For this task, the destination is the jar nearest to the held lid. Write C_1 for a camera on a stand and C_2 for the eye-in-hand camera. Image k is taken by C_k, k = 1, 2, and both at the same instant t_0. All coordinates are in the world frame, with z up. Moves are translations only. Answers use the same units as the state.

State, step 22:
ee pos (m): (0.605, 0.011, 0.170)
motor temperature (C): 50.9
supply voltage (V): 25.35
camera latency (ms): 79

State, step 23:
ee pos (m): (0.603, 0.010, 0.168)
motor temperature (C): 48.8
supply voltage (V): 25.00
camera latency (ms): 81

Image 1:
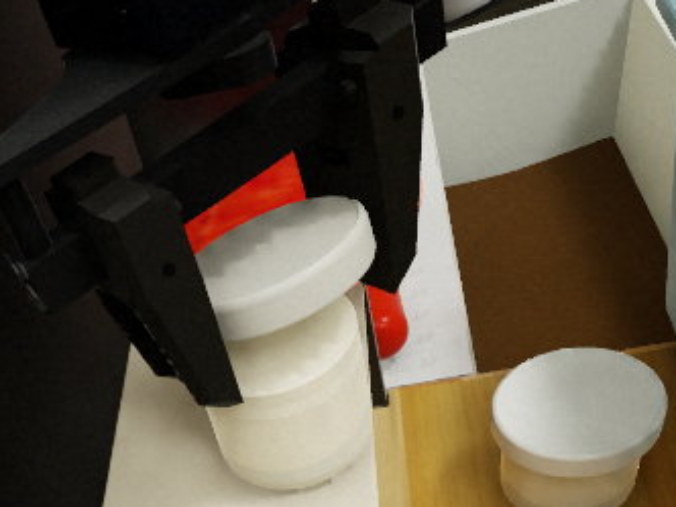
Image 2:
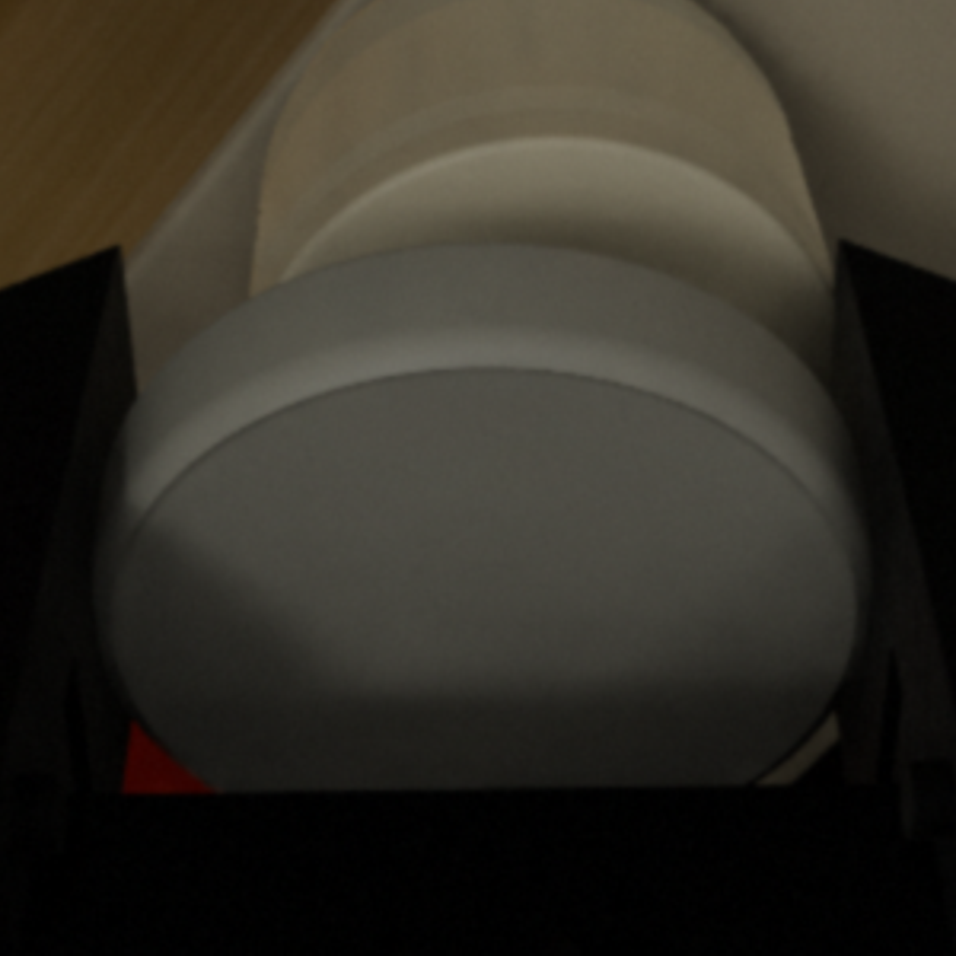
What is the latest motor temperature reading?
48.8 C
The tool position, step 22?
(0.605, 0.011, 0.170)
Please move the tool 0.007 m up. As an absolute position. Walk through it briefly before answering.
Now at (0.603, 0.010, 0.168)
Move by (0.000, 0.000, 0.007)
x: 0.603 + 0.000 = 0.603
y: 0.010 + 0.000 = 0.010
z: 0.168 + 0.007 = 0.175
=> (0.603, 0.010, 0.175)
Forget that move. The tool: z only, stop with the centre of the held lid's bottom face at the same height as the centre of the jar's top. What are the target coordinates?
(0.603, 0.010, 0.157)
